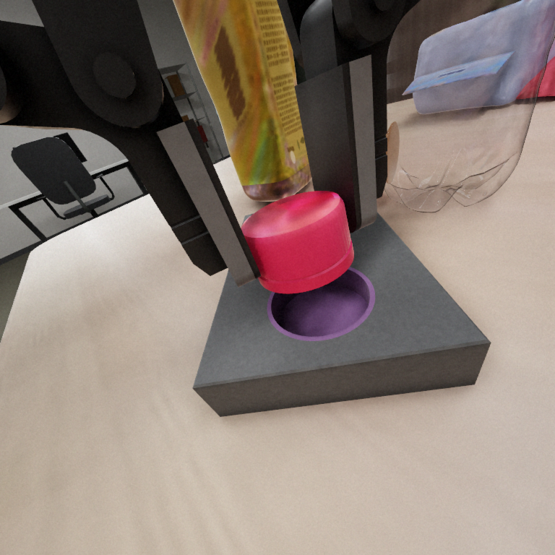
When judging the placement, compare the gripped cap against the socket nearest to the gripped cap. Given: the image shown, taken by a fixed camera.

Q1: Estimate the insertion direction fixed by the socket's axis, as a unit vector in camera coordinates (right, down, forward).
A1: [0.28, 0.77, 0.57]
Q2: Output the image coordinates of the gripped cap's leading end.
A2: [304, 261]
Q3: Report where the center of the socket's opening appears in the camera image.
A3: [317, 296]
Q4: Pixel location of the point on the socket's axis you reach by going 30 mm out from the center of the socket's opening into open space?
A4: [296, 213]
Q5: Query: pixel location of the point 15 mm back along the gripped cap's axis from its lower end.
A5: [290, 216]
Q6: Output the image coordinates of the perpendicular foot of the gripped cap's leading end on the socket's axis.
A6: [309, 263]
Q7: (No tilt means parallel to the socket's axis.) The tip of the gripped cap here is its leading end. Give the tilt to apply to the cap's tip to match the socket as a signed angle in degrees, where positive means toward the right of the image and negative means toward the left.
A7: -1.9°
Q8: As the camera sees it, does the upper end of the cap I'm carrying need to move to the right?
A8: Yes
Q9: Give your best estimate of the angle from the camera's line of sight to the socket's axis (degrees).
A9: 47.9°
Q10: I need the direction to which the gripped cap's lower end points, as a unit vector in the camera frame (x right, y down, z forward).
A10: [0.31, 0.79, 0.53]
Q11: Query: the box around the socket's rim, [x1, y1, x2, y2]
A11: [271, 266, 370, 336]
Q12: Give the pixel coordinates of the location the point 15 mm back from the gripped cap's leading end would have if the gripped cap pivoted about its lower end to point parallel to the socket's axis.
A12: [292, 217]
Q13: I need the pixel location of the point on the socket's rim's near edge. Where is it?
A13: [328, 334]
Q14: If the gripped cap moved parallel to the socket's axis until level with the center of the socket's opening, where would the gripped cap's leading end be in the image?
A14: [312, 293]
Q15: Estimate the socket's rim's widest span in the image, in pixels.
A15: 100 px
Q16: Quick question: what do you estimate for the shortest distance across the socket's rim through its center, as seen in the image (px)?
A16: 69 px
